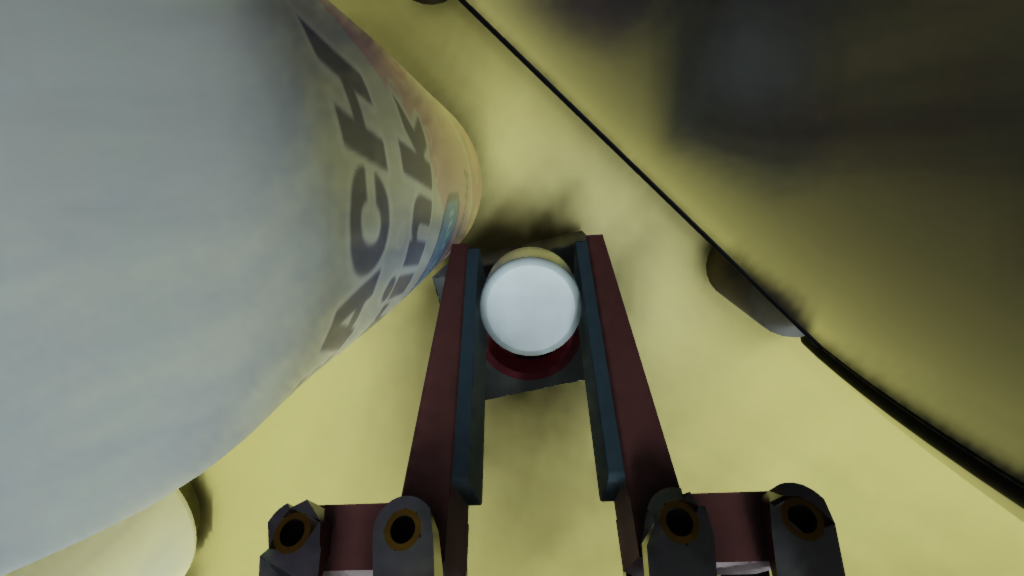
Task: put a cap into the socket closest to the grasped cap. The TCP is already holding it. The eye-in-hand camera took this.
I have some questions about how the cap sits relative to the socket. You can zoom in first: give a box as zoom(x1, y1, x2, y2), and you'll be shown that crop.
zoom(330, 130, 690, 490)
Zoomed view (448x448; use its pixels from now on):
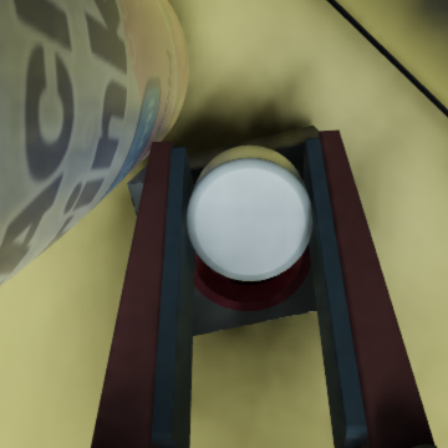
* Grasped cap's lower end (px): (249, 201)
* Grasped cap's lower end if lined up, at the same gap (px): (245, 274)
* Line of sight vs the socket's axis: 19 degrees
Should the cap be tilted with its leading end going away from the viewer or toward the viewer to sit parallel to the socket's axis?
Toward
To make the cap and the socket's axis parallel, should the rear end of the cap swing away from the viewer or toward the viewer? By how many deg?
2 degrees away
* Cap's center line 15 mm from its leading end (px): (249, 216)
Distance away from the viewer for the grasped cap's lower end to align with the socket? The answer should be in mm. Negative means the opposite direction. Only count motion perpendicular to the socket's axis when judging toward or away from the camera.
18.4
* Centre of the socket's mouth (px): (246, 250)
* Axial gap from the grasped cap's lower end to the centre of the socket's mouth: 17.5 mm
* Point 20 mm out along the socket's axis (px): (245, 278)
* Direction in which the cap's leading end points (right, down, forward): [0.04, -0.20, 0.98]
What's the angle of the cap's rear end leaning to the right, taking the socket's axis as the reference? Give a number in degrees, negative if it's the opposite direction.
0
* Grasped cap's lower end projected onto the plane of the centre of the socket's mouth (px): (250, 185)
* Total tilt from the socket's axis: 2 degrees
